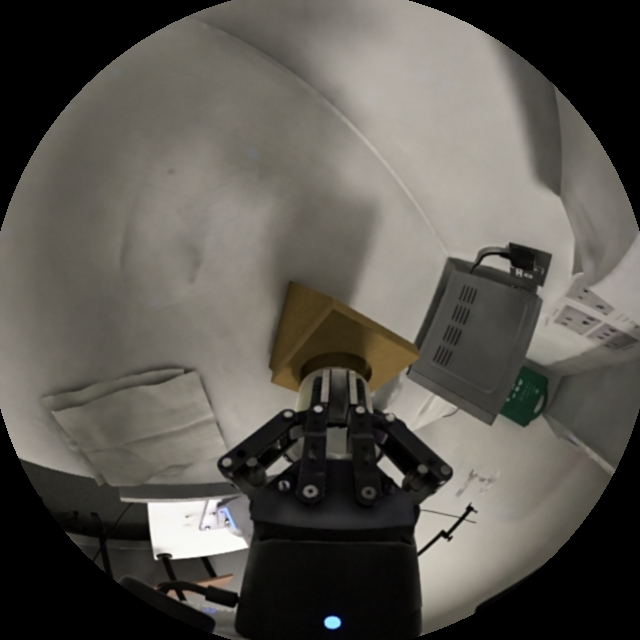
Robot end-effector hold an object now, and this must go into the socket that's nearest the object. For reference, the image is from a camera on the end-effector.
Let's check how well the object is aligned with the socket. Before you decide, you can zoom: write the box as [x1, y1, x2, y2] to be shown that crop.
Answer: [250, 310, 440, 500]
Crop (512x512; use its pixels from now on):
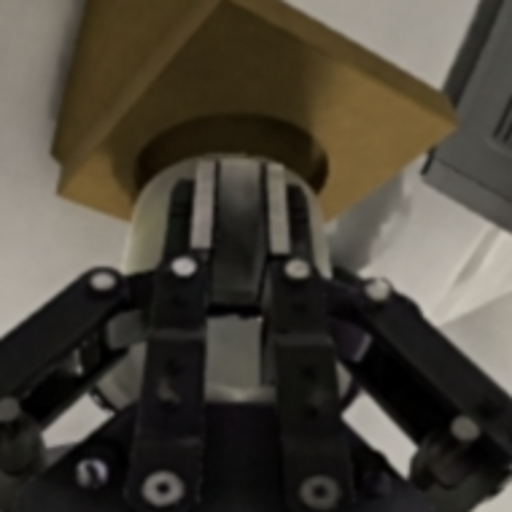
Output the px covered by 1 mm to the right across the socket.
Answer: 2.5
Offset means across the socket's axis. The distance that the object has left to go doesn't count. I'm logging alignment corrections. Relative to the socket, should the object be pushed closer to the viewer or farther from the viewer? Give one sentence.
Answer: It should be pushed closer to the viewer.
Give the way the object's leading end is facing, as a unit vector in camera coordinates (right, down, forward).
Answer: [0.07, -0.44, 0.89]
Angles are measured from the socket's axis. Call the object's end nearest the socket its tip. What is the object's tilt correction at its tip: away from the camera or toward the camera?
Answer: The tip needs 13° toward the camera.
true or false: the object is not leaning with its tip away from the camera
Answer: false
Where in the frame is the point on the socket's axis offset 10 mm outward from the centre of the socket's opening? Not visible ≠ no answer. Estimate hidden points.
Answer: (232, 198)
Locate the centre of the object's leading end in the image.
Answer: (227, 222)
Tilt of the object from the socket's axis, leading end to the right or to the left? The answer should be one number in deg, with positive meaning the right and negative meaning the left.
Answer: 2
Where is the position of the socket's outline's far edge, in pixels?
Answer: (232, 229)
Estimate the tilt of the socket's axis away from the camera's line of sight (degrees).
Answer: 54
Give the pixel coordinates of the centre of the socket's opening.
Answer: (231, 178)
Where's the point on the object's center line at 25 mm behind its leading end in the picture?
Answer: (226, 265)
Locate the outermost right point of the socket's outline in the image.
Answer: (328, 173)
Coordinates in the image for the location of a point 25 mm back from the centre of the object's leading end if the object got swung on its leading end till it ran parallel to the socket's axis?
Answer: (229, 274)
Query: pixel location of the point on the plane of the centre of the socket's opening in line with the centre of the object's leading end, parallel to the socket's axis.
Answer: (227, 203)
